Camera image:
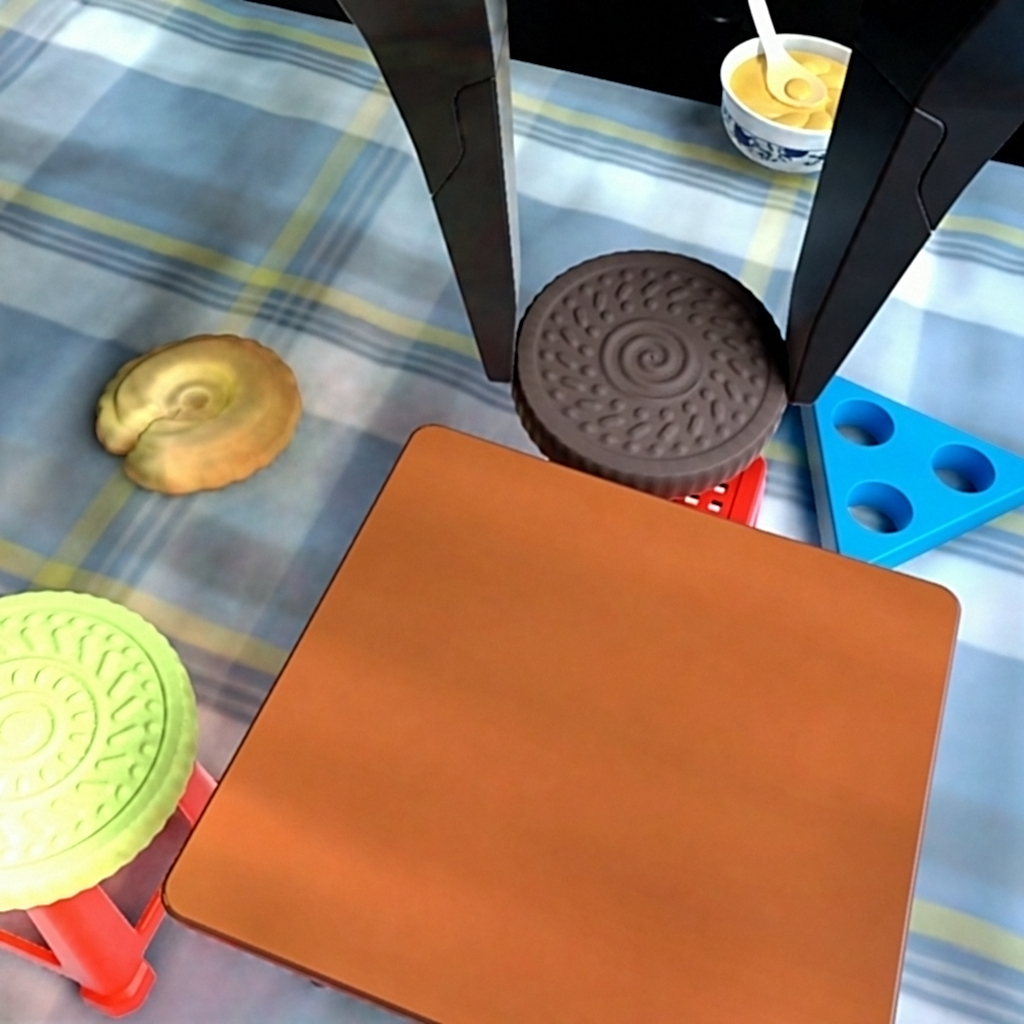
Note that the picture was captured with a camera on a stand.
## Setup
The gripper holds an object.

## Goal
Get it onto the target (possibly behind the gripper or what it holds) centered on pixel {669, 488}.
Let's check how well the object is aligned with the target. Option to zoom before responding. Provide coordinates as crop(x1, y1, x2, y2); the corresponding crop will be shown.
crop(250, 210, 830, 790)
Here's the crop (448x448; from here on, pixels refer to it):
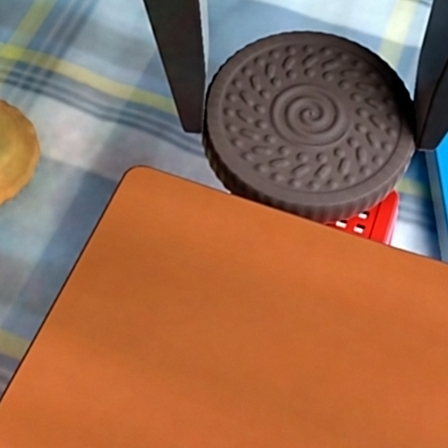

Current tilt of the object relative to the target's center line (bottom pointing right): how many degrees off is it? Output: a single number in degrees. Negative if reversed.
-2

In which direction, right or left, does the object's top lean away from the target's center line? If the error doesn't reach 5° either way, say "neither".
neither

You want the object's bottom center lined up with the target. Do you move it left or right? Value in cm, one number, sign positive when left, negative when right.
-0.8

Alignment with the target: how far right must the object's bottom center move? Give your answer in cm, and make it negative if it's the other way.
0.8

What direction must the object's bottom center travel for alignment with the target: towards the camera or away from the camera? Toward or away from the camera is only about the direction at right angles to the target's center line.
towards

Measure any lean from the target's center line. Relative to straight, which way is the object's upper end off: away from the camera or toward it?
Its upper end is off toward the camera.

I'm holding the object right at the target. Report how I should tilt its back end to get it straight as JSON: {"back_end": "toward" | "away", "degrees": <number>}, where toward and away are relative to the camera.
{"back_end": "away", "degrees": 9}

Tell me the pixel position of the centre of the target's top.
(323, 215)

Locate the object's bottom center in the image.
(305, 134)

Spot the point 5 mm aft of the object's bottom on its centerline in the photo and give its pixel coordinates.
(308, 122)

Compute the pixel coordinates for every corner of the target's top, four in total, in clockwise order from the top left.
(279, 149), (404, 186), (373, 289), (238, 246)

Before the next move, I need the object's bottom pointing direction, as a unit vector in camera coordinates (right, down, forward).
[-0.04, 0.44, 0.90]

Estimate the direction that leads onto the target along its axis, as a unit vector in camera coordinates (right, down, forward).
[-0.05, 0.58, 0.81]

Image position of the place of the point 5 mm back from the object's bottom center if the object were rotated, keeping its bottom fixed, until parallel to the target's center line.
(308, 119)

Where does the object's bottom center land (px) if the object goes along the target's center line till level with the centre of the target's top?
(301, 154)

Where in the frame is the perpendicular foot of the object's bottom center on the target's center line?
(328, 196)
